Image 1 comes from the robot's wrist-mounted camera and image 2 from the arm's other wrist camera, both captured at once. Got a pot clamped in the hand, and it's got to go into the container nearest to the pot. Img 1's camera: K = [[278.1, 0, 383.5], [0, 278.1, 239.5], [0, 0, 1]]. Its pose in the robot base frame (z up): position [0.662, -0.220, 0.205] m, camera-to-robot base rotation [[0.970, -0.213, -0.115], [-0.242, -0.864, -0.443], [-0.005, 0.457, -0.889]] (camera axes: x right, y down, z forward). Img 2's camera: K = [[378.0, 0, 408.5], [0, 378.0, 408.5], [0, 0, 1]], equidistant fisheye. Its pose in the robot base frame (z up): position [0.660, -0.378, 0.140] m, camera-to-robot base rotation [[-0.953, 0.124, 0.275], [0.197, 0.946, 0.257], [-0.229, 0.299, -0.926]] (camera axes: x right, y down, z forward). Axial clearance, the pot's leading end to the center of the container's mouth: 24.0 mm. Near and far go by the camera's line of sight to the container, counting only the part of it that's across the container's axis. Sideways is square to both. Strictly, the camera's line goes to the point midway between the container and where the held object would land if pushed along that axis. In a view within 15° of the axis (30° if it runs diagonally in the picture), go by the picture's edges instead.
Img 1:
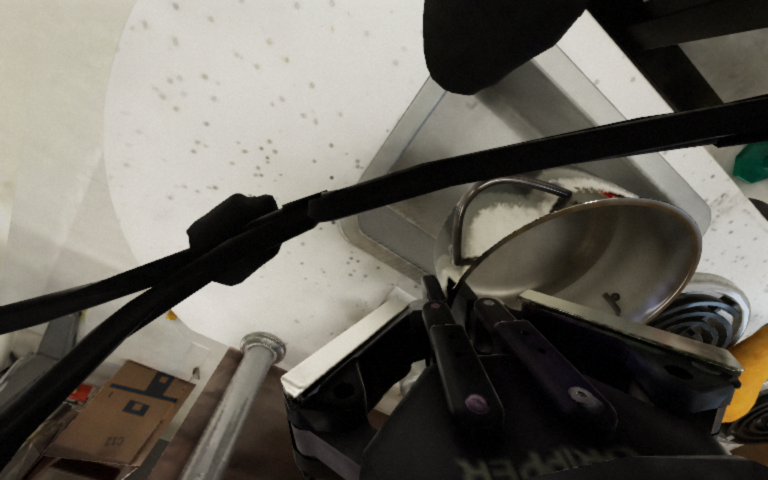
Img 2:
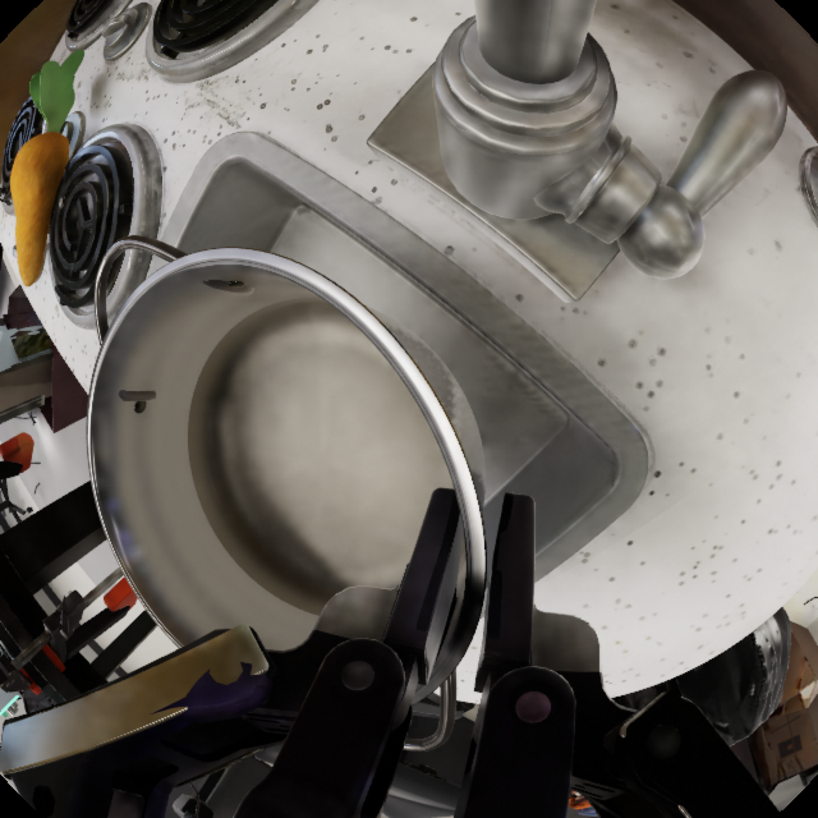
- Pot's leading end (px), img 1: [513, 237]
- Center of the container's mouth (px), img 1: [523, 226]
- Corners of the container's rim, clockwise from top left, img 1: [494, 22], [697, 227], [539, 343], [349, 225]
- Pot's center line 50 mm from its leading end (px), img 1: [551, 289]
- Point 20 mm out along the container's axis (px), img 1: [535, 237]
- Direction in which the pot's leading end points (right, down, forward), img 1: [-0.06, -0.59, 0.80]
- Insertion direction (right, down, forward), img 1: [0.01, -0.46, 0.89]
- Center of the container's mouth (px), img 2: [311, 430]
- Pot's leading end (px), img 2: [325, 463]
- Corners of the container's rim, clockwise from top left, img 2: [228, 149], [632, 470], [403, 642], [125, 399]
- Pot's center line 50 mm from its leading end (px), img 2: [236, 512]
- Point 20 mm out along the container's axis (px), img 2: [288, 448]
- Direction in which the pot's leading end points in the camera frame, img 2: [0.29, -0.13, 0.95]
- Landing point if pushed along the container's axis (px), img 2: [349, 439]
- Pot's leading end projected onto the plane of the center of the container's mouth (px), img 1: [500, 224]

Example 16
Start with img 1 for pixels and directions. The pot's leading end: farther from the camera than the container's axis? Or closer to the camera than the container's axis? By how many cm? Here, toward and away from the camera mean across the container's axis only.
Closer, 1.46 cm

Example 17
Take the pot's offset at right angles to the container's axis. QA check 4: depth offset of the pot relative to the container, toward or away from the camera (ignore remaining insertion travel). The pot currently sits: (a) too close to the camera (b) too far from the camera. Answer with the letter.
a

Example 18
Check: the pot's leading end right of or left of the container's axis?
Left

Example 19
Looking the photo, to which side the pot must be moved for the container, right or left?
Right

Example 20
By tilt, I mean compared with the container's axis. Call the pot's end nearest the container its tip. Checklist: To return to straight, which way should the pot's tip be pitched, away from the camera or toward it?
The tip should be pitched 9° away from the camera.

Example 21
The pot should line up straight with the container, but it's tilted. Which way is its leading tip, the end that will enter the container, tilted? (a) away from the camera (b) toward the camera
b

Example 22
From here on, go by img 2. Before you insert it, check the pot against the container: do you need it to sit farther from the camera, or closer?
Farther

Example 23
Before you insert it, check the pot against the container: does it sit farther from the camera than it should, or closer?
Closer
